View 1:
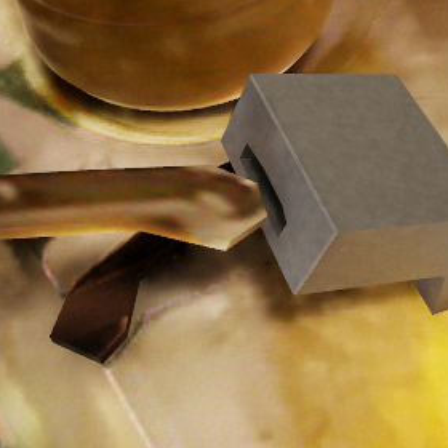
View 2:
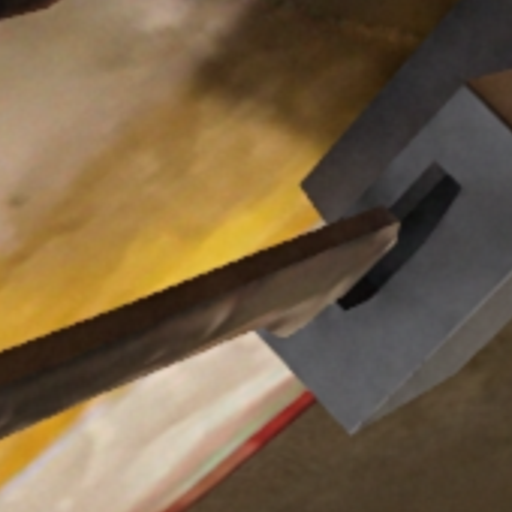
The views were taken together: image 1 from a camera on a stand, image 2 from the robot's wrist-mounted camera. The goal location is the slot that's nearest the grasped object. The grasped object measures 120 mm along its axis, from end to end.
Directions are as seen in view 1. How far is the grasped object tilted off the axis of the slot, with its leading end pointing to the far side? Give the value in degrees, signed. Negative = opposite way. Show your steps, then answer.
If it were straight, the grasped object would be seen about 60° from end-on
It's seen about 59° from end-on
Its rear end leans 60 - 59 = 1° to the near side, so its leading end points to the far side
Answer: 1
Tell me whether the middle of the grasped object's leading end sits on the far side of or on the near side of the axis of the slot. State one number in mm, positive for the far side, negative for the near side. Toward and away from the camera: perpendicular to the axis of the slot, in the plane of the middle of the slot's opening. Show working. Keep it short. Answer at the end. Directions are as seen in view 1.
View 1: leading end at (262, 201), slot at (263, 187)
View 2: leading end at (367, 257), slot at (392, 241)
Let g be the gap along the axis, d the offset away from view 1's camera, and s the offset downward in view 1
s ≈ 2.5 mm
In view 1 it looks 0.3 mm out along the axis: 0.86 g + 0.5 d - 0.01 s = 0.3
In view 2 it looks 0.6 mm across the axis (down is positive): -0.96 d - 0.28 s = 0.6
Solving: g = 1.2 mm, d = -1.4 mm
Answer: -1.4
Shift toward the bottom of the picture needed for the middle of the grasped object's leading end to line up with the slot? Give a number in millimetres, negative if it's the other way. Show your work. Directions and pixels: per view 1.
Leading end at (262, 201), slot at (263, 187)
Gap along the axis ≈ 1.2 mm
Pushed straight in, it lands at (267, 201)
Its miss has a component of 14.1 px toward the bottom of the picture
Scale that way ≈ 5.58 px/mm
Offset = 14.1 / 5.58 = 2.5 mm
Answer: -2.5
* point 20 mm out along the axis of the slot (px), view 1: (160, 193)
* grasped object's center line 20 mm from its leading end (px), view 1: (158, 209)
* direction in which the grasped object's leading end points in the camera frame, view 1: [0.91, -0.06, 0.41]
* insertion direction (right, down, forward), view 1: [0.91, -0.06, 0.40]
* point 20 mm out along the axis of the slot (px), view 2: (316, 271)
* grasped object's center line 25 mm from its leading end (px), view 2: (267, 300)
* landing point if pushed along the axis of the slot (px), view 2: (371, 255)
